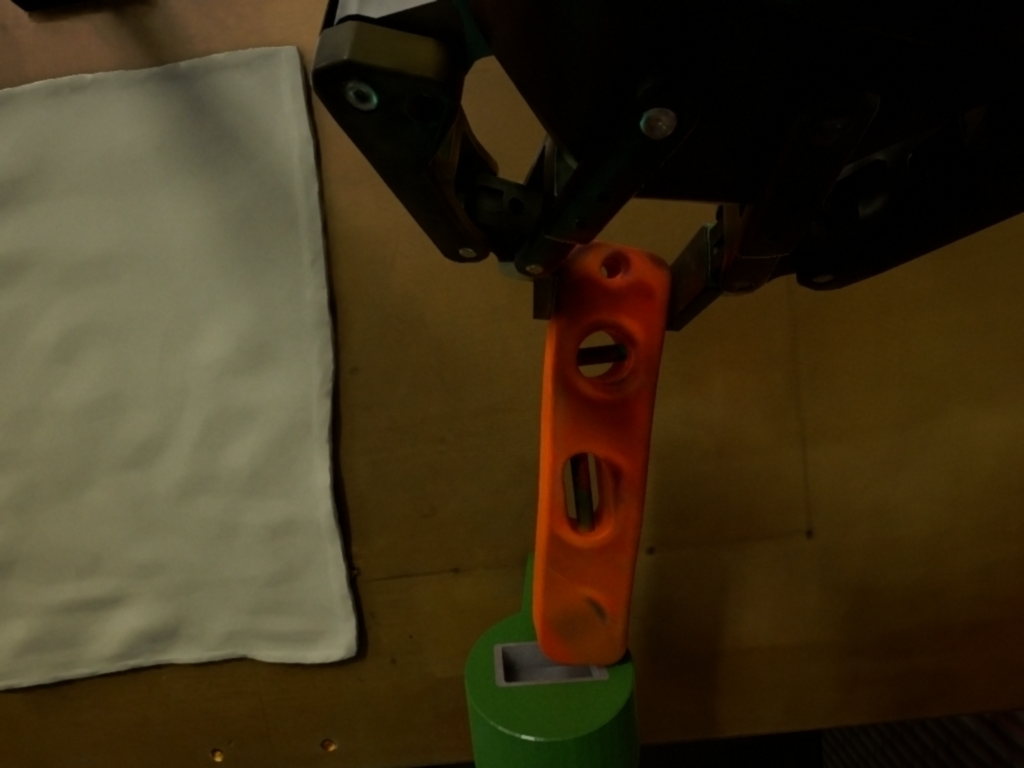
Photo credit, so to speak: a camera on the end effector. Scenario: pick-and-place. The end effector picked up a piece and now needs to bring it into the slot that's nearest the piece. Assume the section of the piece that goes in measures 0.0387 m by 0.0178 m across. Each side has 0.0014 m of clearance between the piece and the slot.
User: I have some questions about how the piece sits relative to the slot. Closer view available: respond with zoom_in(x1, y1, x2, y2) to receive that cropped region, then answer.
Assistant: zoom_in(410, 310, 820, 720)
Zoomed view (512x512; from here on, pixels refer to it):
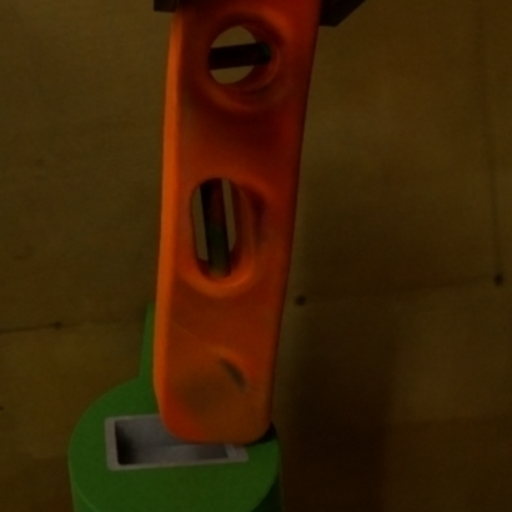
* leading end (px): [207, 425]
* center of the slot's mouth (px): [172, 437]
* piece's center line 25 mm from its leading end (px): [212, 361]
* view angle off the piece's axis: 49°
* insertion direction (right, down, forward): [0.10, 0.99, 0.12]
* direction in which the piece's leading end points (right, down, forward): [-0.05, 0.99, 0.17]
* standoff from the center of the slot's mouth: 2.2 mm
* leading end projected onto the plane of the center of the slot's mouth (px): [208, 431]
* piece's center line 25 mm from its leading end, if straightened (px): [202, 359]

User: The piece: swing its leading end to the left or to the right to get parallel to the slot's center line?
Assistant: right

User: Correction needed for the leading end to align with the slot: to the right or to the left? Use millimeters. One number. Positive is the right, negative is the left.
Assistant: -12.7

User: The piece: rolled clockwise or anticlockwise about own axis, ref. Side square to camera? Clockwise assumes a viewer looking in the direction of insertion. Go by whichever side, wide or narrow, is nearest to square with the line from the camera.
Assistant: anticlockwise

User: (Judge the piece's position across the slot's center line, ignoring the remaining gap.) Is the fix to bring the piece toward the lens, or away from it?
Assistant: Toward the lens, 2.0 mm.

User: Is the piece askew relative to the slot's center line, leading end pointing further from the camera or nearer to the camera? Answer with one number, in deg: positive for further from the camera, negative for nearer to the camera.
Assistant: 2
